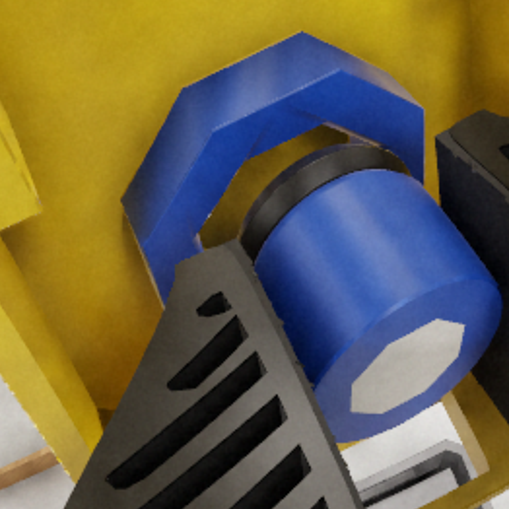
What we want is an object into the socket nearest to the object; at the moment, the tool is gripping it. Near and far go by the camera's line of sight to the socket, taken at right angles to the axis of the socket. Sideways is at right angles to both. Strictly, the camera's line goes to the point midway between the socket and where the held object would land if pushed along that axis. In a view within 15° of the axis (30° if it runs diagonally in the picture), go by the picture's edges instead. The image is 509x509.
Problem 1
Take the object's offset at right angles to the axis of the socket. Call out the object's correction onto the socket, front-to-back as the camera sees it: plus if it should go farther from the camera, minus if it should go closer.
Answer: +4.4 mm
